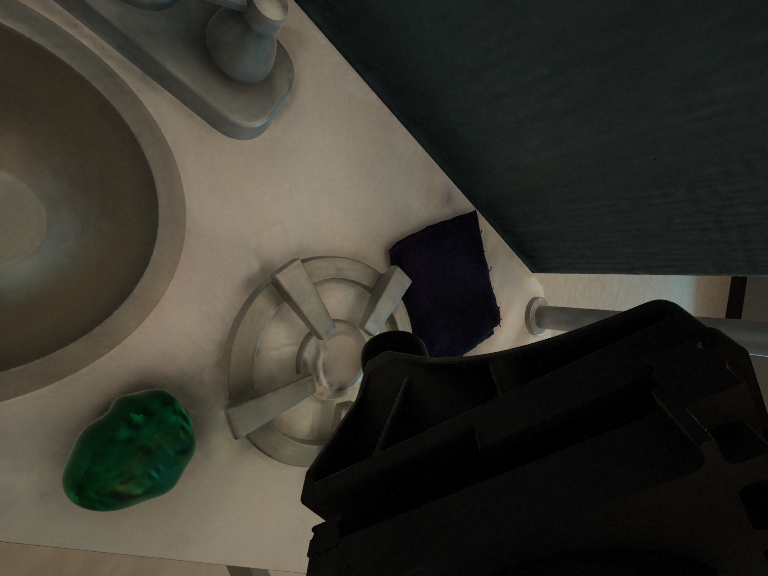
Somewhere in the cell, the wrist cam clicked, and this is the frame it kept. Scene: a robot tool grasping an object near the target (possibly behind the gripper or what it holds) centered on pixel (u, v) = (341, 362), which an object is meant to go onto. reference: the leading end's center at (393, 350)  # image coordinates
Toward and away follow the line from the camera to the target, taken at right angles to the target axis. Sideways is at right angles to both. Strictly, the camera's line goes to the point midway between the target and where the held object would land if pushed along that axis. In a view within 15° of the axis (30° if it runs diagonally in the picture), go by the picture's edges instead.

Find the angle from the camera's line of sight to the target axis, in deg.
33
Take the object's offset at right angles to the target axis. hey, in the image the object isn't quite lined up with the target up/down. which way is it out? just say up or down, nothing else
up
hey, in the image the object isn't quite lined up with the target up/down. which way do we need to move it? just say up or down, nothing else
down
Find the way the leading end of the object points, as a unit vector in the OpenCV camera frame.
[-0.08, -0.52, 0.85]
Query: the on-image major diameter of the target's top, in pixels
59
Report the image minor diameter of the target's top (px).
48
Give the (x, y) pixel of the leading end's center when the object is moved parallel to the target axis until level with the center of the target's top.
(349, 339)
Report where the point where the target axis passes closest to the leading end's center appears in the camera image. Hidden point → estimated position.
(384, 377)
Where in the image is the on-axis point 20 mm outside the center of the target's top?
(359, 368)
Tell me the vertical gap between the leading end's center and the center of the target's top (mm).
43.4
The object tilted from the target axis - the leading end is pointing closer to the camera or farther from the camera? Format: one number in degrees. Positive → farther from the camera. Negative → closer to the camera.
19
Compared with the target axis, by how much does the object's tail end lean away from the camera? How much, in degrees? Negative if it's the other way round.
-19
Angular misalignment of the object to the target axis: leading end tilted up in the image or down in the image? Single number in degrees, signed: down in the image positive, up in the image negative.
-39
